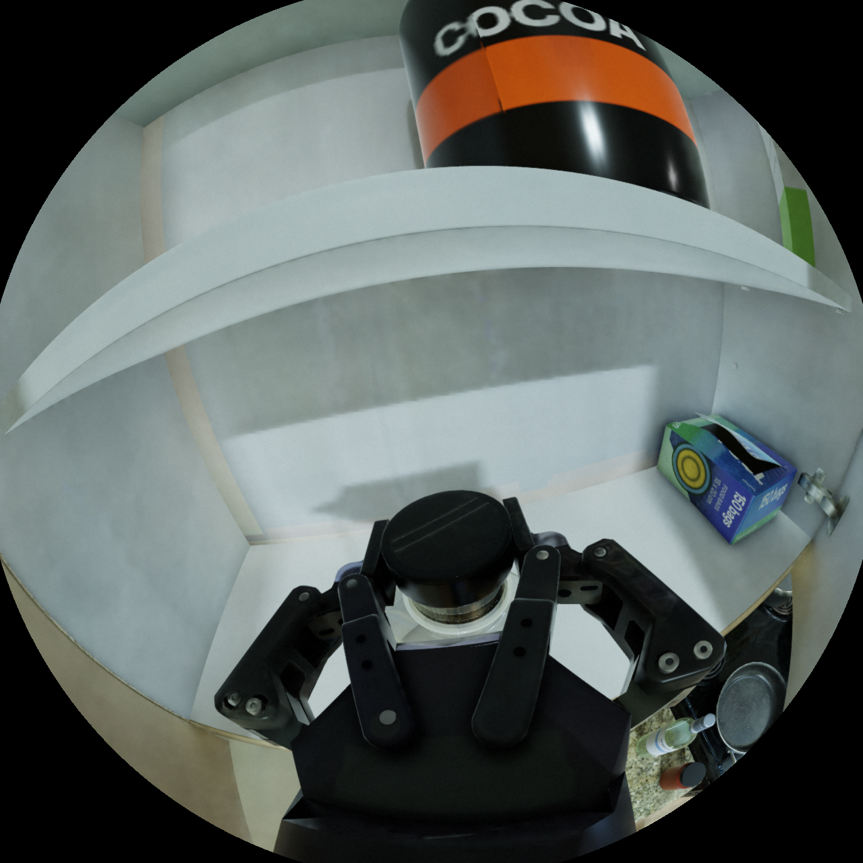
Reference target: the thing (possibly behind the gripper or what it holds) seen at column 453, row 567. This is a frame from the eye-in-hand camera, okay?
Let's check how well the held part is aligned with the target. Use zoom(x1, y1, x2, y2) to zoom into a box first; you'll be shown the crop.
zoom(320, 460, 520, 660)
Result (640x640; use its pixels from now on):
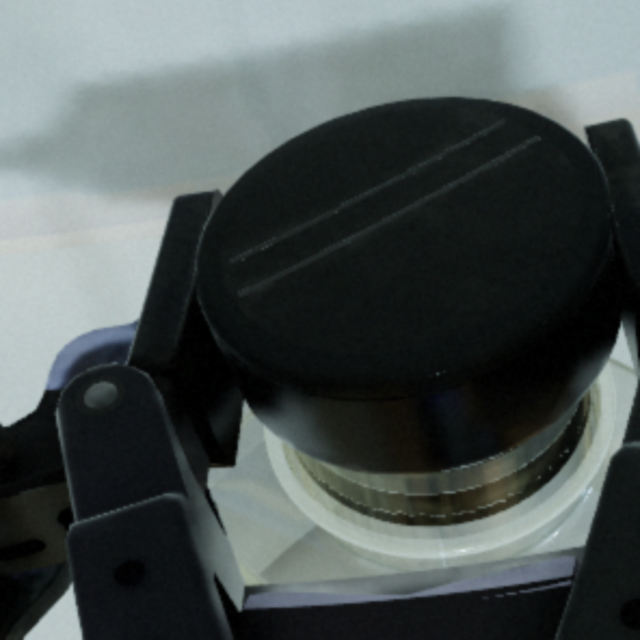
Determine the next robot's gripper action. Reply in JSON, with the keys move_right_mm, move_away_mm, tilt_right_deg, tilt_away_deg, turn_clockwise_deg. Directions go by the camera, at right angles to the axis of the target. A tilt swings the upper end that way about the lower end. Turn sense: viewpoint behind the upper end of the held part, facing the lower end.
{"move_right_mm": 0.0, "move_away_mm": 2.5, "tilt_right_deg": 4, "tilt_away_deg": -3, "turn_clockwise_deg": 0}
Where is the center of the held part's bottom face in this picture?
(424, 316)
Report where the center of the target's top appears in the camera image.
(428, 342)
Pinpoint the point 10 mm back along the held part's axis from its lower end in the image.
(411, 267)
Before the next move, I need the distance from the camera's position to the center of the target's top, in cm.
15.0 cm
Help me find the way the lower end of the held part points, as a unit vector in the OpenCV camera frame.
[0.22, 0.90, 0.38]
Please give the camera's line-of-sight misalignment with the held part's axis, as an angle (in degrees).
44
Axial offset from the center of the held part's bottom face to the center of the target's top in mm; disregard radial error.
9.2 mm
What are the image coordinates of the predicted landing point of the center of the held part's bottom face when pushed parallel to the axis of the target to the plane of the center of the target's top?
(430, 355)
